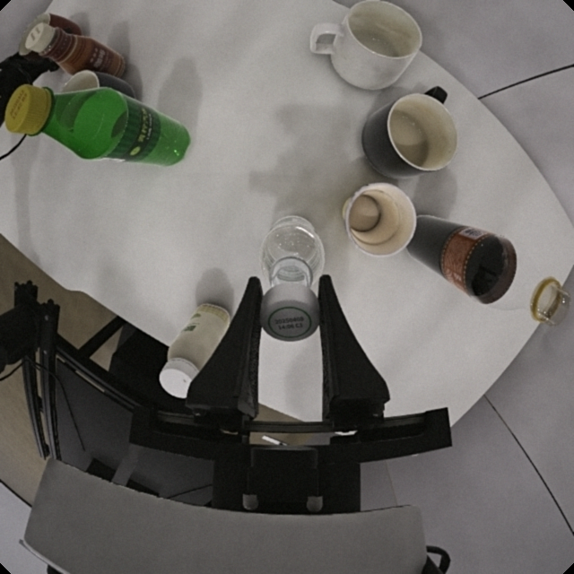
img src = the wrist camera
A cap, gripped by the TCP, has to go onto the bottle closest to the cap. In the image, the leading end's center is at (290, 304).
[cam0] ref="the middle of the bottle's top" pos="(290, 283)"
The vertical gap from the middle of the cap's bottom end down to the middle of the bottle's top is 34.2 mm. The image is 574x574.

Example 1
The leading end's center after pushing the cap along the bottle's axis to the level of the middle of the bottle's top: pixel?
(290, 284)
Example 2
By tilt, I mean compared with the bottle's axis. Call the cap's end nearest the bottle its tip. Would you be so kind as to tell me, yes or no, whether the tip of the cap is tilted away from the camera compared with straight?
No
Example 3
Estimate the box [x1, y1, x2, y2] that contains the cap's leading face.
[261, 281, 318, 324]
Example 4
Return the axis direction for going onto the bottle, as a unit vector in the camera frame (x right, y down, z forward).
[0.02, -0.34, 0.94]
